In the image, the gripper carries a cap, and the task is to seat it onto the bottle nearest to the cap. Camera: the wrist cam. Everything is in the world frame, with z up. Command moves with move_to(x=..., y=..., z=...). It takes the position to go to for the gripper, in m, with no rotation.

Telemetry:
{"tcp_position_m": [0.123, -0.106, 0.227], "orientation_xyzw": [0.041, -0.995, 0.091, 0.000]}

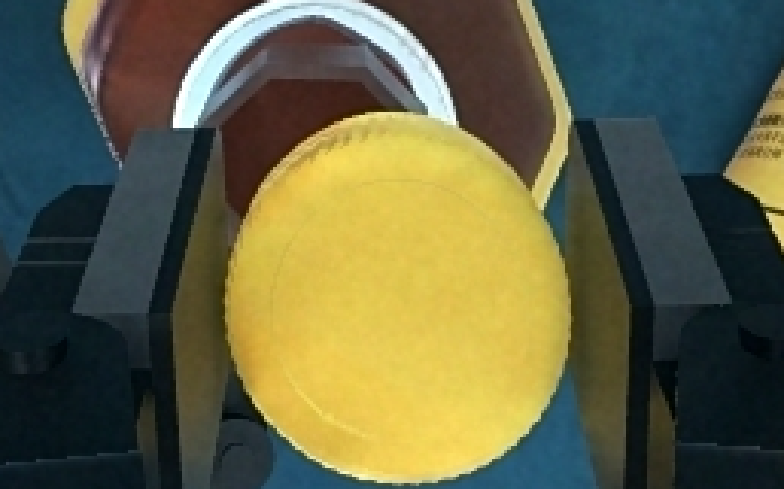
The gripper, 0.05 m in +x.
move_to(x=0.173, y=-0.106, z=0.227)
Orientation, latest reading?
[0.041, -0.995, 0.091, 0.000]
